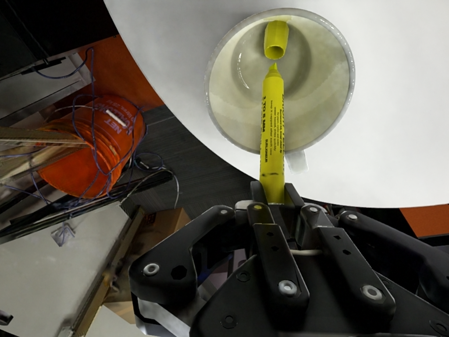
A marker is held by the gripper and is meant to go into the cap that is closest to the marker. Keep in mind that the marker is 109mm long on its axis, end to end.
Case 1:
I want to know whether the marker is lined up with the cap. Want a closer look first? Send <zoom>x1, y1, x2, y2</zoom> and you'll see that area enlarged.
<zoom>220, 20, 320, 120</zoom>
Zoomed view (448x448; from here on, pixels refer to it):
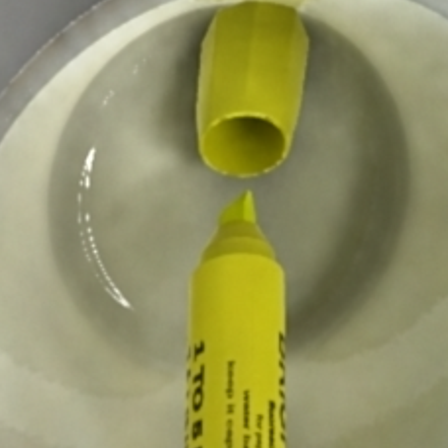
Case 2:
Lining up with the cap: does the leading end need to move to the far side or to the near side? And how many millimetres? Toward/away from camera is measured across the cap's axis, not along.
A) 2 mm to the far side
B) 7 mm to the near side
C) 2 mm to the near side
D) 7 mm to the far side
A
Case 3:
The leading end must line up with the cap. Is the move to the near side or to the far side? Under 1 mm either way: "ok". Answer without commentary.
far side
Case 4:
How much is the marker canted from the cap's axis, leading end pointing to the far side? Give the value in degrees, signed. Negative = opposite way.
-4
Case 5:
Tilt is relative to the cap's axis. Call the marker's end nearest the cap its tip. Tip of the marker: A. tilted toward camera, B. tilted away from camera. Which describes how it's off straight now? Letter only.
A
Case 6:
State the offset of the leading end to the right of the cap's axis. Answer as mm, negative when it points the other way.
0
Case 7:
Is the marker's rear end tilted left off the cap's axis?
no
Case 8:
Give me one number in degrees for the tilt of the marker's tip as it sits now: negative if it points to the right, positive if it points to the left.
+5°
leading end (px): (239, 195)
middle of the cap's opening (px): (243, 146)
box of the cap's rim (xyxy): [202, 115, 285, 174]
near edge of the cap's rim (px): (247, 115)
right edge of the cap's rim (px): (285, 147)
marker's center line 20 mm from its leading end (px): (238, 300)
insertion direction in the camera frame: [0.14, -0.96, 0.24]
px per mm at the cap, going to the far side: 4.1
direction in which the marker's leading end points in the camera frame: [0.05, -0.98, 0.18]
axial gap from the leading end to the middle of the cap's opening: 12 mm
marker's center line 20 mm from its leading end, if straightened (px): (229, 295)
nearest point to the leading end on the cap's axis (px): (237, 202)
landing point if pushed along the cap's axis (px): (245, 137)
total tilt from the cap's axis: 6°
